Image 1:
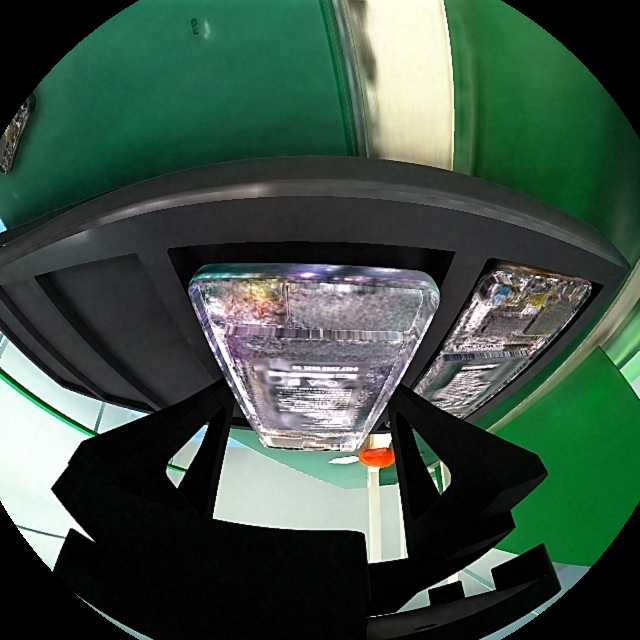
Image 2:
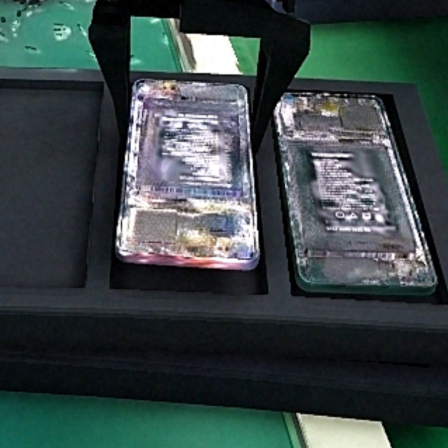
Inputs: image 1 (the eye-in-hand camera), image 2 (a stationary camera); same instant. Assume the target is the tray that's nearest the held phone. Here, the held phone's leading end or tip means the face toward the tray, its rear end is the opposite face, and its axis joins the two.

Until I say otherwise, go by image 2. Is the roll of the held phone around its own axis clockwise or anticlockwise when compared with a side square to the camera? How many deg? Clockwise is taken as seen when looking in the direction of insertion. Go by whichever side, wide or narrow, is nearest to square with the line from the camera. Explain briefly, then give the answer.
Across its leading end, its midline runs from (124, 163) to (251, 171)
Square to the camera, that would run from (125, 162) to (251, 173)
So it's rolled about 3° anticlockwise
So: 3 degrees anticlockwise

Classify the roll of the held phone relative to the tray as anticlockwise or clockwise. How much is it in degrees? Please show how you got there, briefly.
Across its leading end, its midline runs from (124, 163) to (251, 171)
Matched to the tray, that would run from (124, 164) to (251, 170)
So it's rolled about 1° clockwise
So: 1 degree clockwise

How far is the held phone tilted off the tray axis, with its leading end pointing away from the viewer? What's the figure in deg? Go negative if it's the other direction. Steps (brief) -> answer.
If it were straight, the held phone would be seen about 48° from end-on
It's seen about 52° from end-on
Its rear end leans 52 - 48 = 4° away from the viewer, so its leading end points toward the viewer
So: -4
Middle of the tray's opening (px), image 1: (311, 387)
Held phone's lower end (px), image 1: (311, 399)
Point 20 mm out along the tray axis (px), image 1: (310, 423)
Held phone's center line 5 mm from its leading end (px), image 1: (311, 407)
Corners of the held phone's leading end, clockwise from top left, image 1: (190, 262), (440, 270), (357, 442), (265, 439)
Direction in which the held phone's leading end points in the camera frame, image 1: [0.01, -0.72, 0.69]
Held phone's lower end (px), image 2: (188, 167)
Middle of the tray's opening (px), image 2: (187, 175)
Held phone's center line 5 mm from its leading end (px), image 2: (188, 161)
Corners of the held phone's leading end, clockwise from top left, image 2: (133, 86), (245, 93), (259, 272), (113, 263)
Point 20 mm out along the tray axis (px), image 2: (189, 150)
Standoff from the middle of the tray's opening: 6.6 mm
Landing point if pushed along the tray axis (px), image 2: (187, 176)
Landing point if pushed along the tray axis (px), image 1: (311, 387)

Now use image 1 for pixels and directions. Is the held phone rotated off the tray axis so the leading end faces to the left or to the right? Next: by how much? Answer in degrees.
0 degrees
